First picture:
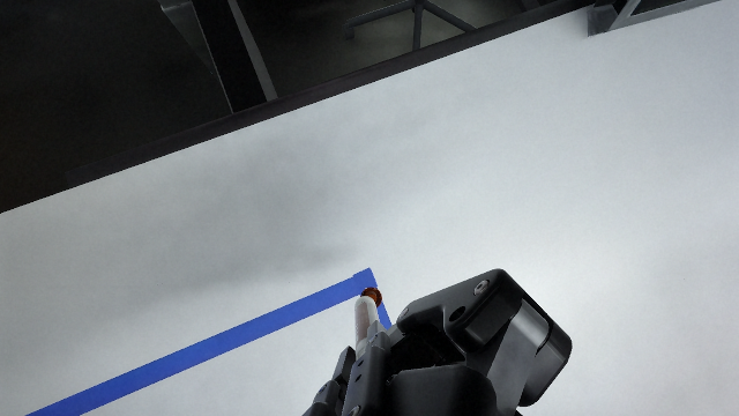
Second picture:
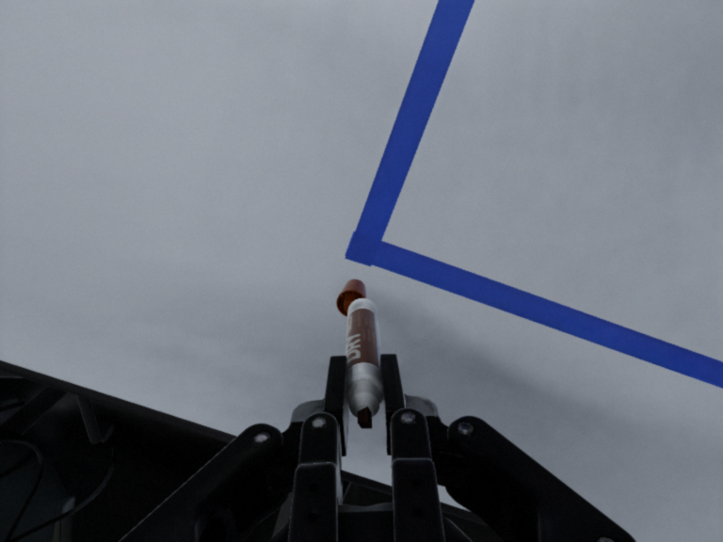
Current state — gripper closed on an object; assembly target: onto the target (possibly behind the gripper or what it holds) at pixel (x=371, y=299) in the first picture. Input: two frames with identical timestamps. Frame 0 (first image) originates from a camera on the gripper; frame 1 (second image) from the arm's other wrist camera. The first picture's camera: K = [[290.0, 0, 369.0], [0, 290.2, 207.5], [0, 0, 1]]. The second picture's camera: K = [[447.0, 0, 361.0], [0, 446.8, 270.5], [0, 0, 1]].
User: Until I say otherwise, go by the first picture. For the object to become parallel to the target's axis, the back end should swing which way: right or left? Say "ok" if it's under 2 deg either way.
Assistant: ok

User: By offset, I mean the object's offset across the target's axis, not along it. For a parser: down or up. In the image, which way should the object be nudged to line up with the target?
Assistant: up

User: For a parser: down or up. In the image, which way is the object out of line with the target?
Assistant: down

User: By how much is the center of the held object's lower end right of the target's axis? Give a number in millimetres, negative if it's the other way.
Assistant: -5.8

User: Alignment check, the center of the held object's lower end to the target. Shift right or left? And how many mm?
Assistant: 5.8 mm right

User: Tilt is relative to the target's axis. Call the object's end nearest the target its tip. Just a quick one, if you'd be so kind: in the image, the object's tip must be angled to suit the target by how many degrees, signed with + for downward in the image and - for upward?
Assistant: +8°

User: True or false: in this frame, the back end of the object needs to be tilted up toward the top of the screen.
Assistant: True
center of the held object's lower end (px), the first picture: (365,306)
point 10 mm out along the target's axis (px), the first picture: (372,301)
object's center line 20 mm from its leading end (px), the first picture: (366,314)
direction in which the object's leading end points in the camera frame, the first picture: [-0.06, 0.02, 1.00]
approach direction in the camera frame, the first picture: [-0.05, 0.16, 0.99]
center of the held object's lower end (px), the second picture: (362,311)
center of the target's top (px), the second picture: (350,307)
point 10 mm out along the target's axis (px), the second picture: (348,315)
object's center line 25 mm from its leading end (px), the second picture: (362,328)
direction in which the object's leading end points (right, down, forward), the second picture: [0.00, -0.28, 0.96]
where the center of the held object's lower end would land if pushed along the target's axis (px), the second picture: (363,308)
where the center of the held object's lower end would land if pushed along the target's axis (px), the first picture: (364,305)
